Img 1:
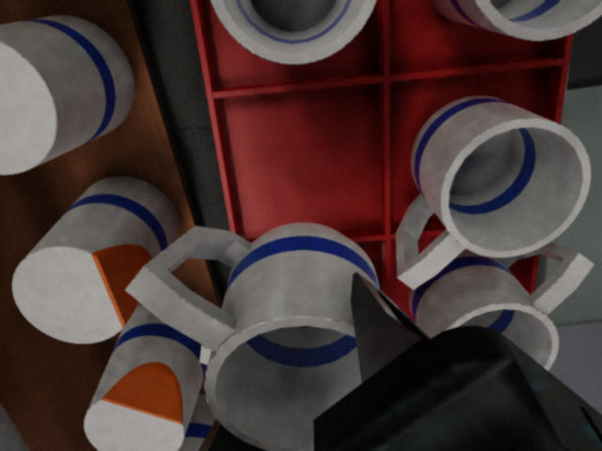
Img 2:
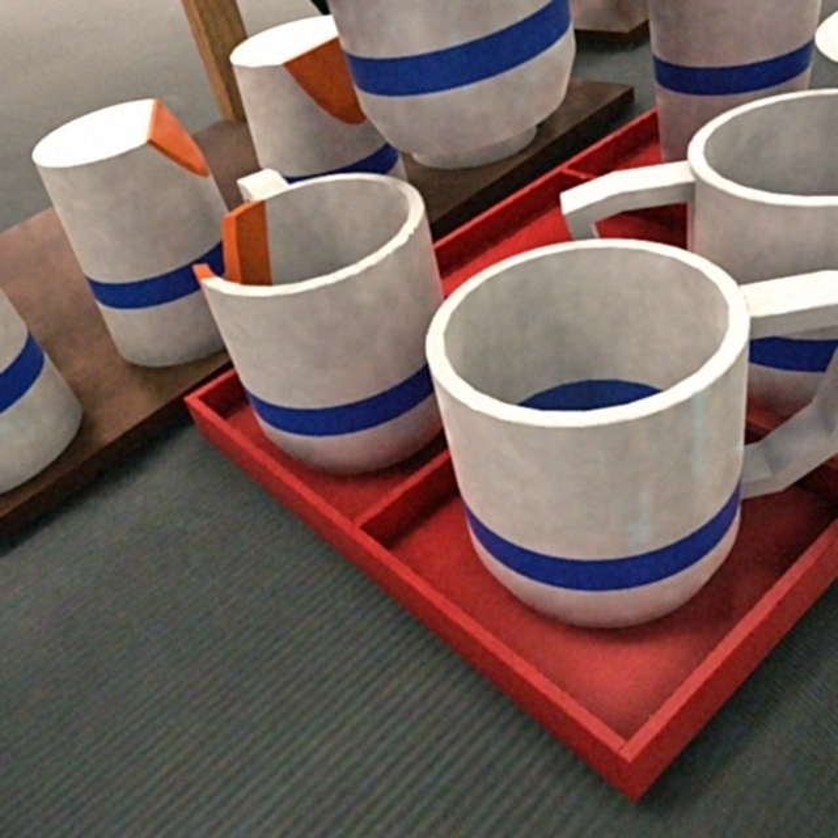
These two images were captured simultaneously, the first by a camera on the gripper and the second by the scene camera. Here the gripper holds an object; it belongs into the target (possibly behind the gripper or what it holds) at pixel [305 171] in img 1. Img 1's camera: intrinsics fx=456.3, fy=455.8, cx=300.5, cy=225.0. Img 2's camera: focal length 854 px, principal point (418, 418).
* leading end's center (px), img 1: (303, 275)
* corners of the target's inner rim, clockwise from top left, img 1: (212, 98), (383, 81), (385, 235), (238, 248)
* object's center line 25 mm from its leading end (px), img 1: (303, 317)
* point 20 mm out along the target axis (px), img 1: (306, 186)
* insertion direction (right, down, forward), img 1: [-0.02, -0.43, 0.90]
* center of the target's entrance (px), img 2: (568, 246)
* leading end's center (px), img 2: (473, 110)
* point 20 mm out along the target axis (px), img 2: (562, 186)
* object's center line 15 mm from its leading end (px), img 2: (460, 53)
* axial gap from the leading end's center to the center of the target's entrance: 52.5 mm
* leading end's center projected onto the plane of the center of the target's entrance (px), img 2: (501, 280)
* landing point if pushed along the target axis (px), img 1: (300, 220)
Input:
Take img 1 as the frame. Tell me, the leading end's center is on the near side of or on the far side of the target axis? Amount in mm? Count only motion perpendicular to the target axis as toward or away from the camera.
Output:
25.3 mm to the far side
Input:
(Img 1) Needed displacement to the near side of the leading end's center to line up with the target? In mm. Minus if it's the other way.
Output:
25.3
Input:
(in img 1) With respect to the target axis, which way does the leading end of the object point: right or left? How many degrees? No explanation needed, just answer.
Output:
1° right
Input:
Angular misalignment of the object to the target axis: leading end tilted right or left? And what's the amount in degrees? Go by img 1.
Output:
1° right
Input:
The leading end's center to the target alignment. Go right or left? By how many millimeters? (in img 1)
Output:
3.6 mm right
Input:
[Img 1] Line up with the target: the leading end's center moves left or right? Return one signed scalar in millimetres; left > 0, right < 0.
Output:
-3.6
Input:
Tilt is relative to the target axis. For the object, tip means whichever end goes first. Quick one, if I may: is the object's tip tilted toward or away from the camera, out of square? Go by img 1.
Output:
Toward
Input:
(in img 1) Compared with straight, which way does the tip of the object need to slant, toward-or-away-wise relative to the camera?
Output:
Away from the camera
